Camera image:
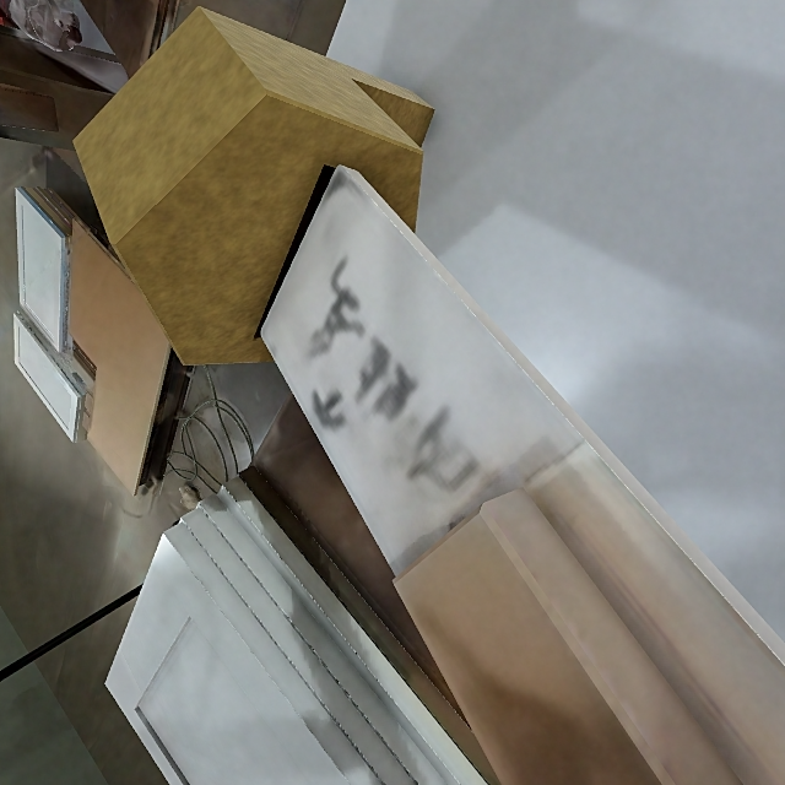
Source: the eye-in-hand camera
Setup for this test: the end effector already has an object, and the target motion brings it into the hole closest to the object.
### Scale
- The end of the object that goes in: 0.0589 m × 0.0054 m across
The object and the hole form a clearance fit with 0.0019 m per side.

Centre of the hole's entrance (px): [296, 266]
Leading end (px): [301, 258]
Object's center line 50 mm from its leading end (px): [387, 384]
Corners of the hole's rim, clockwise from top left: [323, 164], [352, 173], [276, 340], [252, 340]
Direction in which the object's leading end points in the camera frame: [-0.50, -0.74, 0.44]
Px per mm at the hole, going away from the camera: 2.5
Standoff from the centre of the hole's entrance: 3 mm
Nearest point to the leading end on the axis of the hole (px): [300, 272]
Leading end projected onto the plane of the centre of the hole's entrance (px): [297, 252]

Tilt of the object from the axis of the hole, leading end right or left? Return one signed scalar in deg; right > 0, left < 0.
-1

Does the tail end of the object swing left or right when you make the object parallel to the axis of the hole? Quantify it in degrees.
Left, 1 degree

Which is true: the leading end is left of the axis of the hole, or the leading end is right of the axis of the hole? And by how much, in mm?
Right, 2 mm

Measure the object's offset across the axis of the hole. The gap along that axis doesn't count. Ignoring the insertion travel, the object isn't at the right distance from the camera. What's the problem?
It's too close to the camera.

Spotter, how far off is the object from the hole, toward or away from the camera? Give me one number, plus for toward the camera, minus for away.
+4 mm

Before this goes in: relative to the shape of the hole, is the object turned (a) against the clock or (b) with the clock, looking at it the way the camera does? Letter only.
b

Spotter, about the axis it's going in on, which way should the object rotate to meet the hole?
Counterclockwise
